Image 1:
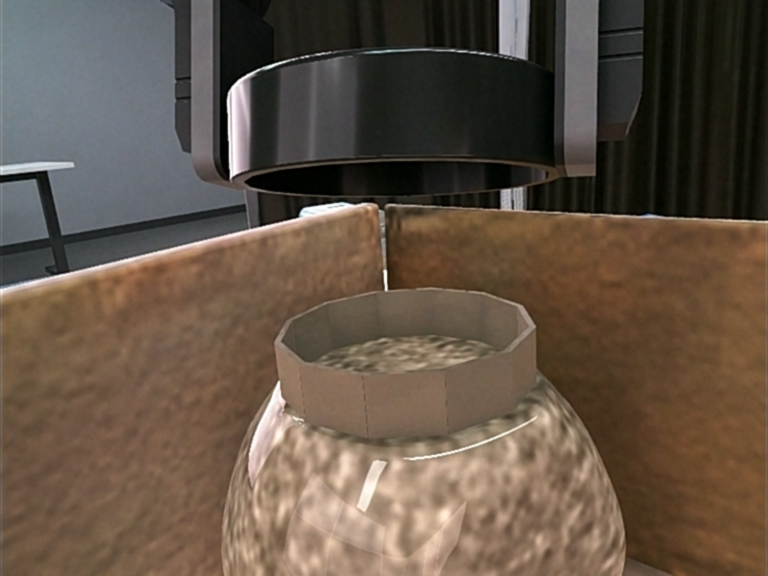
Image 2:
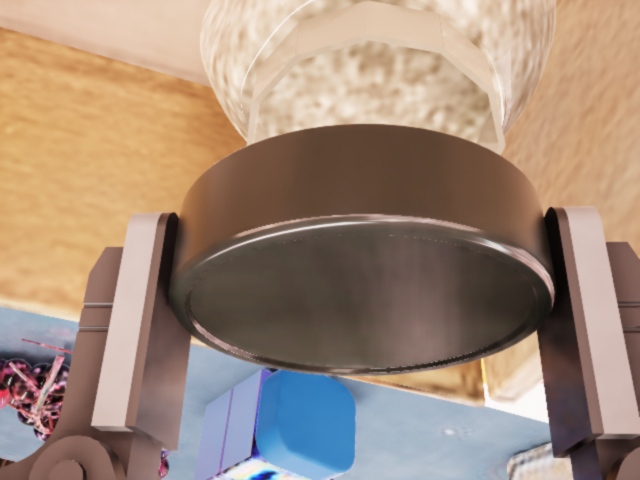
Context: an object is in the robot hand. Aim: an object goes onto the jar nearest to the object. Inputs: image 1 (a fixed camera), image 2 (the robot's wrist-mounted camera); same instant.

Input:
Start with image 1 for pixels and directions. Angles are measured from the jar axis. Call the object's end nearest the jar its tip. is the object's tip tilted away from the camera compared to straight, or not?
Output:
no
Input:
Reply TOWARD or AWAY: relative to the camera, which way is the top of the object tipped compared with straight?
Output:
AWAY
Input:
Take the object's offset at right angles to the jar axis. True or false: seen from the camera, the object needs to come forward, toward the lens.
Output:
False
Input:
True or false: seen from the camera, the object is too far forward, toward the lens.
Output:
True
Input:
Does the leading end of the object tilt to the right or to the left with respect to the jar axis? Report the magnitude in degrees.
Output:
Left, 2.9 degrees
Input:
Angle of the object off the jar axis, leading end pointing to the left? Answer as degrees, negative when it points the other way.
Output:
+2.9
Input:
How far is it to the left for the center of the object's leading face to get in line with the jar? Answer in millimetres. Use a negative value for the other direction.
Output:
0
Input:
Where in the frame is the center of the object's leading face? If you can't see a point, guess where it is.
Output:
(396, 182)
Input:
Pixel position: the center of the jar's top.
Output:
(403, 322)
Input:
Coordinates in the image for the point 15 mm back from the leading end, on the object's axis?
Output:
(394, 107)
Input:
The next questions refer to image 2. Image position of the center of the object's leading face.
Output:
(358, 236)
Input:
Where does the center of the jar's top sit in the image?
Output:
(372, 151)
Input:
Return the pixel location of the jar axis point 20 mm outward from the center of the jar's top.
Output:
(373, 213)
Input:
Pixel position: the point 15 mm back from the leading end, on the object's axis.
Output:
(359, 310)
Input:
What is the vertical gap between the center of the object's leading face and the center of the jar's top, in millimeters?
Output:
33 mm
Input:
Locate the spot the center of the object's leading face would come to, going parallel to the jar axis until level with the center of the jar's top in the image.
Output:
(359, 126)
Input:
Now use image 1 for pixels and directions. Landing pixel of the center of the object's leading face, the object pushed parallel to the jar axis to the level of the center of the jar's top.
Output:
(406, 334)
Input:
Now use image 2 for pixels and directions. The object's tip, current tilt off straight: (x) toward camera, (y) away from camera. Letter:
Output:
x
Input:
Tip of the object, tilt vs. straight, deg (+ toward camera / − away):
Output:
12.8°
